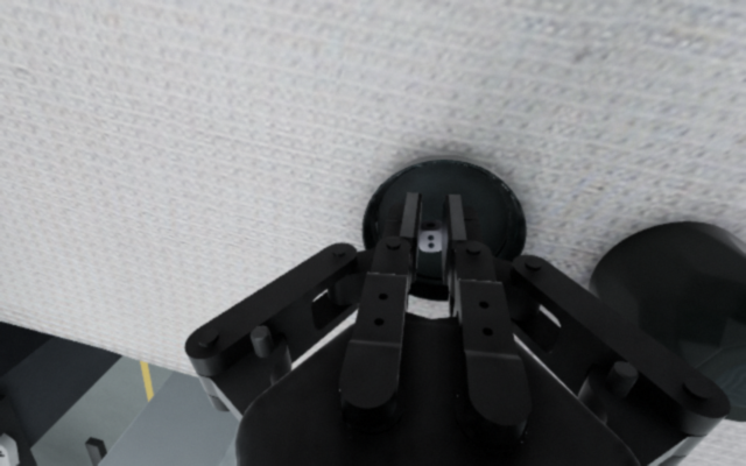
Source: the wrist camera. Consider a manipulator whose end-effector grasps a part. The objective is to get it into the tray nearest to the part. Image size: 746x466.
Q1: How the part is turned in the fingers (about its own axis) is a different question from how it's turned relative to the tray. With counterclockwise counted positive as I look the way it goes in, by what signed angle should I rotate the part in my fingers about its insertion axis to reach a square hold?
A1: -6°
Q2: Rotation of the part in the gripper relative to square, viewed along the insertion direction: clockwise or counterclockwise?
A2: Counterclockwise
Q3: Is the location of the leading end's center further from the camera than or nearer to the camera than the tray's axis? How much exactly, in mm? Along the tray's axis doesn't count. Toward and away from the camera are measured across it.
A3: 6 mm nearer
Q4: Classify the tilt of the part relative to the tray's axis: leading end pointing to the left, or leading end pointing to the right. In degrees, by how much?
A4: 1° left
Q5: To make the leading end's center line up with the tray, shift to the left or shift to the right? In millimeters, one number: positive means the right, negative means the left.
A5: +5
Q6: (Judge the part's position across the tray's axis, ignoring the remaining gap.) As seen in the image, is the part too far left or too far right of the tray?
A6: Too far left
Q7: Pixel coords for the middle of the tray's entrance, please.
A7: (440, 238)
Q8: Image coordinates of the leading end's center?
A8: (431, 230)
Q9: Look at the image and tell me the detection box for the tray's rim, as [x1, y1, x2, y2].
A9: [364, 162, 523, 300]
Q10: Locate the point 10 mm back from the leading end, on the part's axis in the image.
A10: (431, 240)
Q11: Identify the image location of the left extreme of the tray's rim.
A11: (364, 235)
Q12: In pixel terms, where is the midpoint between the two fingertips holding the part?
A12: (431, 220)
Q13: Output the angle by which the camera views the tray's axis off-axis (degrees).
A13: 29
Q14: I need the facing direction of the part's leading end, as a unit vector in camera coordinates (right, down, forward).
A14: [0.15, -0.48, 0.86]
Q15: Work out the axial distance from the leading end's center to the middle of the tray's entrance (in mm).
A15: 4
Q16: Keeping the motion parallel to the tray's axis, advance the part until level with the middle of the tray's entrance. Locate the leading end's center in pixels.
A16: (431, 226)
